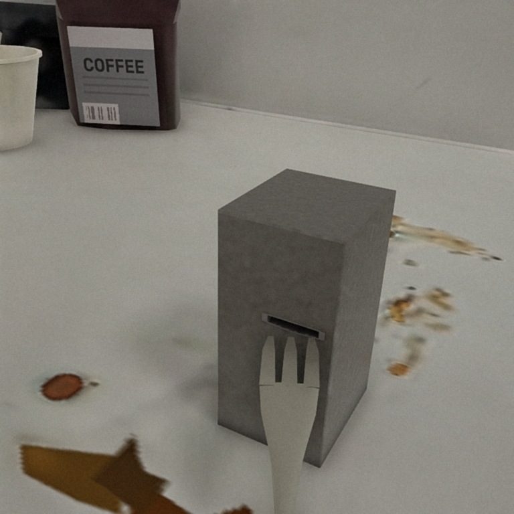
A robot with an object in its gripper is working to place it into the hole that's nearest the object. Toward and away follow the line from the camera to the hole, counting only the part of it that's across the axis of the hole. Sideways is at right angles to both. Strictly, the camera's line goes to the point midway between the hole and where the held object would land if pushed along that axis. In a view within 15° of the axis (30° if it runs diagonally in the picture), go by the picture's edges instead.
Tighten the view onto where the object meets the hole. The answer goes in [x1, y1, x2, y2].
[100, 234, 380, 514]
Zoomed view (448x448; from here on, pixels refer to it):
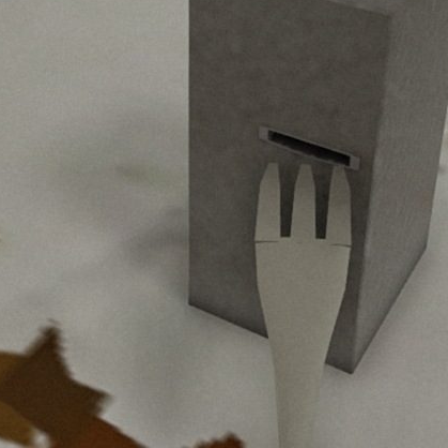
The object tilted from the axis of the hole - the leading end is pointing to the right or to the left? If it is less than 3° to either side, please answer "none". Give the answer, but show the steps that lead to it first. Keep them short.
Leading end at [305, 167]
30 mm back along its center line: [300, 314]
If it were straight, that would be at [218, 266]
The difference has a component of 93.5 px to the right
At about 6.76 px/mm, that's 93.5 / 6.76 = 13.8 mm
Its rear end leans asin(13.8 / 30) = 27° that way, so its leading end points to the left
Answer: left
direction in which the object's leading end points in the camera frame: [0.07, -0.63, 0.77]
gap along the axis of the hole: 4.9 mm
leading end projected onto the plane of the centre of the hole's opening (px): [317, 153]
